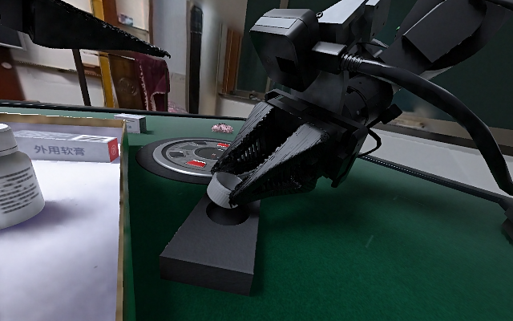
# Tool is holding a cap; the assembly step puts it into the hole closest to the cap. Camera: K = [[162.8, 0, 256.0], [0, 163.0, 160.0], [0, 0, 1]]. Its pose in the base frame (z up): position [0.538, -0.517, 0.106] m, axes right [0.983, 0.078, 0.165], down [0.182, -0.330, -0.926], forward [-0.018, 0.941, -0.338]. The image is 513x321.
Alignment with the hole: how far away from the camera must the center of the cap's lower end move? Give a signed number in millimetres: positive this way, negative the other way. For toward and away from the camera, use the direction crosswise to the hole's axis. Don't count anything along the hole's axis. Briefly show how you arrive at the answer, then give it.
Bottom at (223, 196), hole at (228, 209)
Gap along the axis ≈ 7.5 mm
Pushed straight in, it lands at (222, 203)
Its miss has a component of 5.9 px away from the camera
Scale that way ≈ 0.74 px/mm
Offset = 5.9 / 0.74 = 8.0 mm
=> -8.0
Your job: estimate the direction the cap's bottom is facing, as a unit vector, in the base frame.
[-0.35, -0.05, -0.93]
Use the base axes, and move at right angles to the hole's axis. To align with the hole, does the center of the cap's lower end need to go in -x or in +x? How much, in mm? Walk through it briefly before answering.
Move right ≈ 5.9 mm, along [0.98, 0.18, 0.00]
Move away from the camera ≈ -8.0 mm, along [-0.18, 0.98, 0.00]
x: 5.9 × 0.98 + -8.0 × -0.18 = 7.2 mm
=> +x, 7.2 mm
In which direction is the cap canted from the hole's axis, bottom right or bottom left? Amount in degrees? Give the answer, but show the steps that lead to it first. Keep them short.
Bottom at (223, 196)
10 mm back along its center line: (228, 187)
If it were straight, that would be at (224, 185)
The difference has a component of 4.3 px right
At about 1.22 px/mm, that's 4.3 / 1.22 = 3.5 mm
Its upper end leans asin(3.5 / 10) = 20° that way, so its bottom points left
=> left, 20°
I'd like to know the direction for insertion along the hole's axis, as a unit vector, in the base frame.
[0.00, 0.00, -1.00]
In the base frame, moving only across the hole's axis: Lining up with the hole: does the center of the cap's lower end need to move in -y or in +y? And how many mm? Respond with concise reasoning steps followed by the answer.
Move right ≈ 5.9 mm, along [0.98, 0.18, 0.00]
Move away from the camera ≈ -8.0 mm, along [-0.18, 0.98, 0.00]
y: 5.9 × 0.18 + -8.0 × 0.98 = -6.8 mm
=> -y, 6.8 mm
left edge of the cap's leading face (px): (206, 189)
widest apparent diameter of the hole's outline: 44 px
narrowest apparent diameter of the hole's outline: 28 px
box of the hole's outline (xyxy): [206, 197, 250, 225]
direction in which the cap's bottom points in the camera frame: [-0.50, 0.82, 0.27]
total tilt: 21°
